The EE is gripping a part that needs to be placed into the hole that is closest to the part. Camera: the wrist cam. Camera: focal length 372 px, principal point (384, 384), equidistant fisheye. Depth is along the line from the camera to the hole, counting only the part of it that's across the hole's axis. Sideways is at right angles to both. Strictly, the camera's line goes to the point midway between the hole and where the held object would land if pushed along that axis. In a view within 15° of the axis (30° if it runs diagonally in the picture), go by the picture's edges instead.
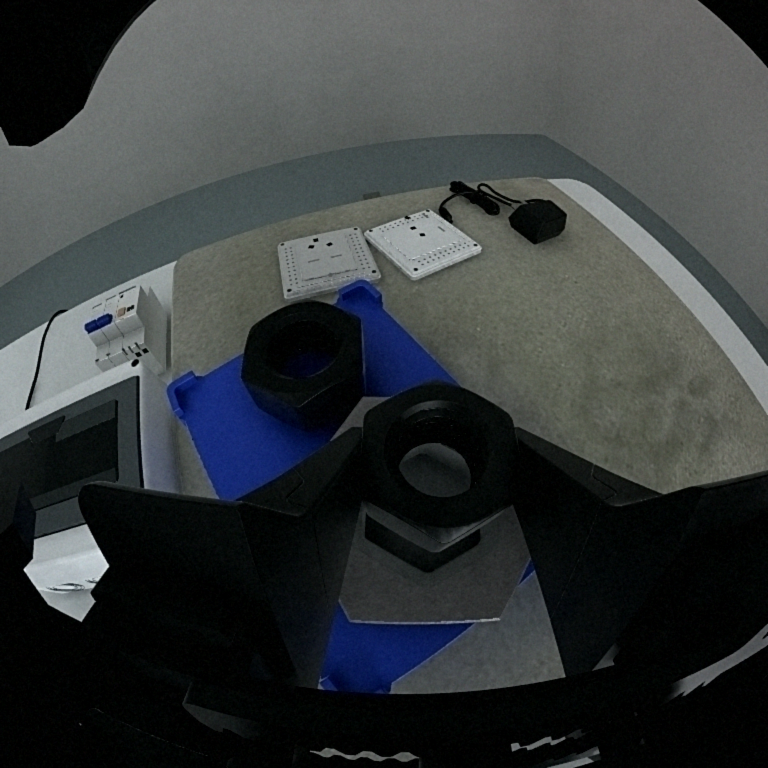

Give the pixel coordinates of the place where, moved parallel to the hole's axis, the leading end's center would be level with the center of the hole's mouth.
(428, 492)

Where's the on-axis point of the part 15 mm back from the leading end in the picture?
(437, 465)

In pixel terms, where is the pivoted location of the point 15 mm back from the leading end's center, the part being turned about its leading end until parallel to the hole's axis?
(437, 465)

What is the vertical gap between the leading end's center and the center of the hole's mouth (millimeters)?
13.8

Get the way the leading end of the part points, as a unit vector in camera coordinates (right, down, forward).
[0.02, 0.53, 0.85]

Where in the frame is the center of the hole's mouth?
(426, 501)

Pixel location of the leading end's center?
(432, 481)

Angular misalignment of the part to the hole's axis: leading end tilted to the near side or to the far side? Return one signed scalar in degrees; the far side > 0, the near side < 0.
1

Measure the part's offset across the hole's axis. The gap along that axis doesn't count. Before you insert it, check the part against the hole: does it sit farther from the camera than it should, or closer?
Farther

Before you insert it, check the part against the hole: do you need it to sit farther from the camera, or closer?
Closer
